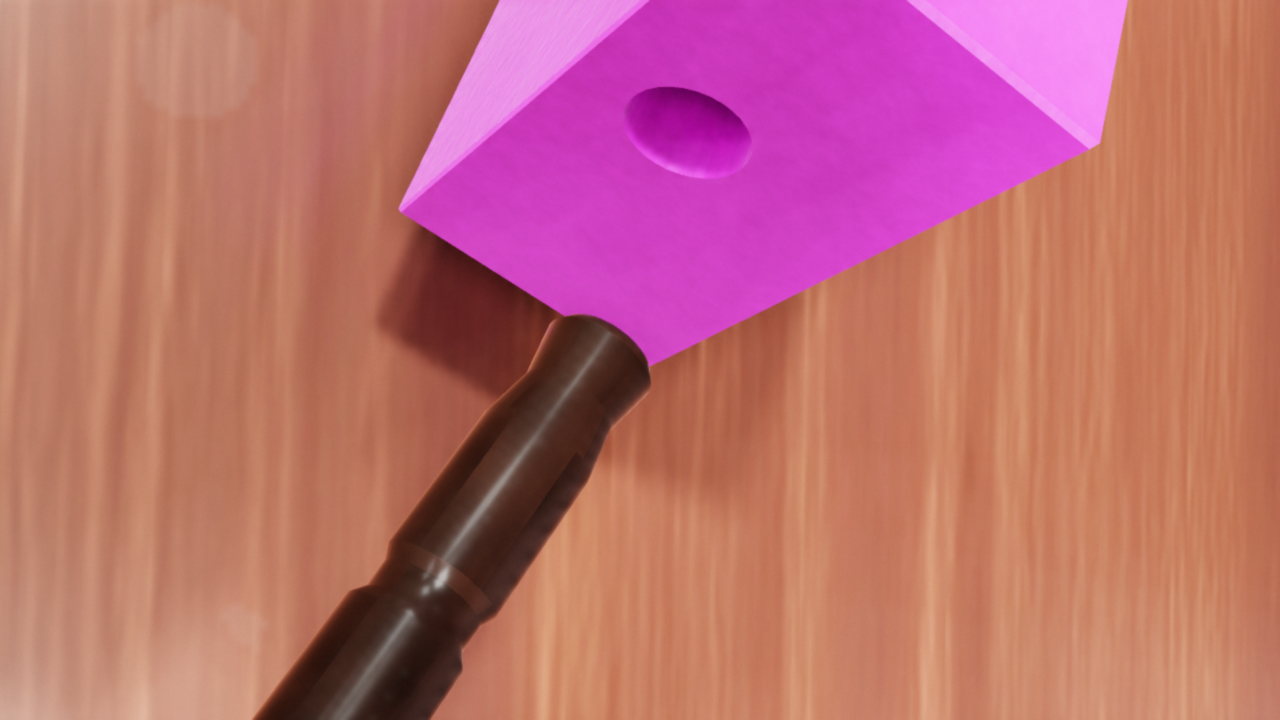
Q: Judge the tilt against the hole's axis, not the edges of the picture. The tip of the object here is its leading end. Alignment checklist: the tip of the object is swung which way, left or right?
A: right

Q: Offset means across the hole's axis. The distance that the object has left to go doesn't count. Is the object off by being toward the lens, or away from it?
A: Toward the lens, 1.8 mm.

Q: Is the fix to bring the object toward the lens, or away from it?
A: Away from the lens, 1.8 mm.

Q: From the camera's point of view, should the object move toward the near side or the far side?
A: Toward the far side.
